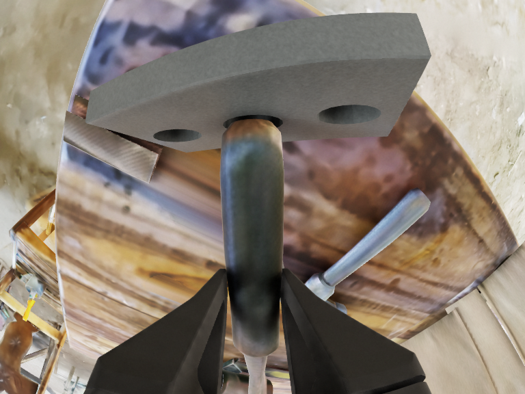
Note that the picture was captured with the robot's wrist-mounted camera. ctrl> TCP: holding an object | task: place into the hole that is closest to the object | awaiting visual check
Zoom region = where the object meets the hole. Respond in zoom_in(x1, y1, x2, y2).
zoom_in(110, 10, 420, 320)
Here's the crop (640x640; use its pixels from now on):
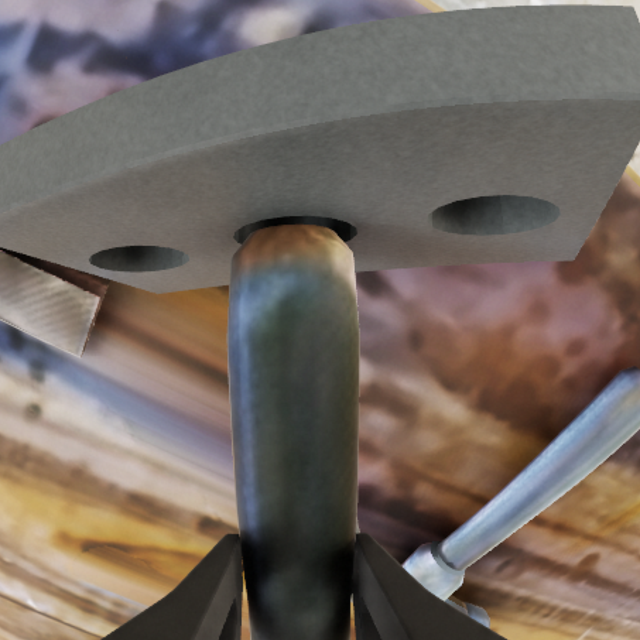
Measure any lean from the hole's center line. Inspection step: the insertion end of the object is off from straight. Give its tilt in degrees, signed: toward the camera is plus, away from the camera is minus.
3°
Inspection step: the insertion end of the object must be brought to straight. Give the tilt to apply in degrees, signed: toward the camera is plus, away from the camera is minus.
-3°
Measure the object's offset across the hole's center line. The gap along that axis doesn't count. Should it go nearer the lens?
No
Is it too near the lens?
Yes
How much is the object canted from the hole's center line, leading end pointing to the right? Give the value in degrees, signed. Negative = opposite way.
0
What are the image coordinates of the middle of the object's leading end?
(291, 235)
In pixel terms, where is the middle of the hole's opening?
(294, 235)
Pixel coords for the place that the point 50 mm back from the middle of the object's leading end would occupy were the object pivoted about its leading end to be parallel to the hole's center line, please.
(293, 468)
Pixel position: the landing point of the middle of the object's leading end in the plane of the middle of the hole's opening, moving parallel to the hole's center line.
(291, 230)
